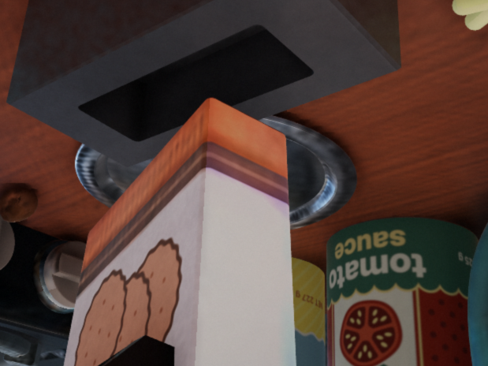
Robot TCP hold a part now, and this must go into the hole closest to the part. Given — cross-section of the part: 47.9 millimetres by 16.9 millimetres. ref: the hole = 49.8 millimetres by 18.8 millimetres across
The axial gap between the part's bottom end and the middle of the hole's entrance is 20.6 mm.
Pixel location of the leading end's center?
[179, 185]

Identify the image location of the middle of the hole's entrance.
[189, 91]

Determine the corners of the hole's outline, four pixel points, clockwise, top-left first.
[75, 107], [259, 22], [316, 73], [136, 142]

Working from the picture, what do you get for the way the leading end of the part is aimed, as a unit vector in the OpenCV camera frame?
[0.03, -0.76, 0.65]

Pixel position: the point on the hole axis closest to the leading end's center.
[180, 181]

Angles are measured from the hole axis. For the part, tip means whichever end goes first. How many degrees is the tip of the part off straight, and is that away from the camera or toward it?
15°, away from the camera

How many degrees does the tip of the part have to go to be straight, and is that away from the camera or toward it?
15°, toward the camera

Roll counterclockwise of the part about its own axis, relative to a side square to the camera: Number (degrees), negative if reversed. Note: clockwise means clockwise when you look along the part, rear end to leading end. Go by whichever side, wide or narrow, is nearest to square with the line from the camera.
-28

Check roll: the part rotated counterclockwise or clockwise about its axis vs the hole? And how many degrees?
Counterclockwise, 18 deg

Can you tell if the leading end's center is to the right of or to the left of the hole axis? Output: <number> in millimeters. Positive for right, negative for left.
-0.2

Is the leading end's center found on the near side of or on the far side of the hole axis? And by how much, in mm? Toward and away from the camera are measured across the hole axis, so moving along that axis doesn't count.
Far side, 2.0 mm

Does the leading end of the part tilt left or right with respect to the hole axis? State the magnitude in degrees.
0 deg

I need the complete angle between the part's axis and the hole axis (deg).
15 deg
